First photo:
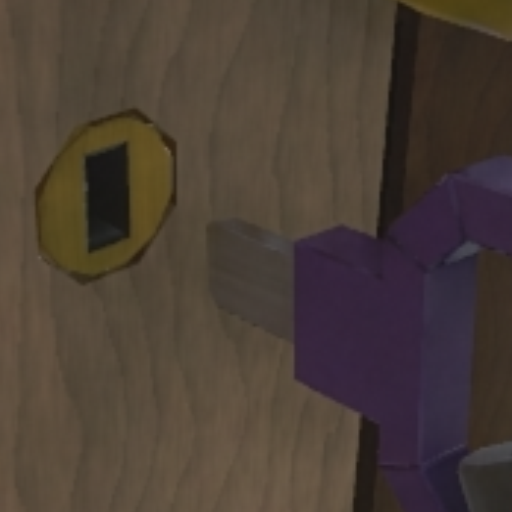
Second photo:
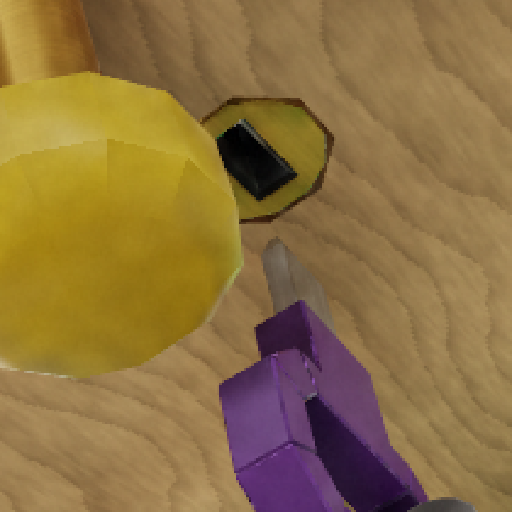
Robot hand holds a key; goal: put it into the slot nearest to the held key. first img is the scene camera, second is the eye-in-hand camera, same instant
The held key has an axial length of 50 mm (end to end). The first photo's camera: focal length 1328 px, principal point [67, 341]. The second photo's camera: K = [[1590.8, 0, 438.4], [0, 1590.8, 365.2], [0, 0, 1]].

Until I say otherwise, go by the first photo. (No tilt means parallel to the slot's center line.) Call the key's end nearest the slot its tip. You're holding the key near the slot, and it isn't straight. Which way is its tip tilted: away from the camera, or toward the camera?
away
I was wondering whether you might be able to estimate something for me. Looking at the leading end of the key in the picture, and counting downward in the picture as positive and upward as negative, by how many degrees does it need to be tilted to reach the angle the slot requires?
-4°
